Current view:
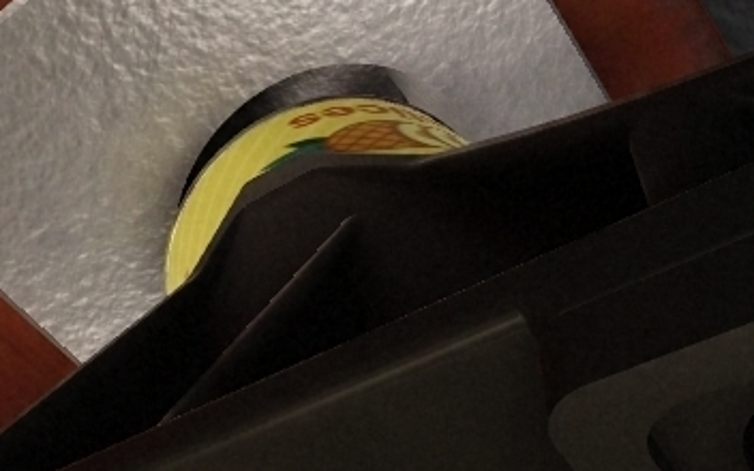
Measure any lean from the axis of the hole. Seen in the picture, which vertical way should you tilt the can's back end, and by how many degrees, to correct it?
Up, 2°
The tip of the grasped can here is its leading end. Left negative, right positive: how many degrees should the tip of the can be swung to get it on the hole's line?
-3°
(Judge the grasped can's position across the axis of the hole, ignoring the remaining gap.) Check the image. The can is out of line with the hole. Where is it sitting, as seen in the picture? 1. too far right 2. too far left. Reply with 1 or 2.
2
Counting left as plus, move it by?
-4.0 mm
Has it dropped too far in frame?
Yes
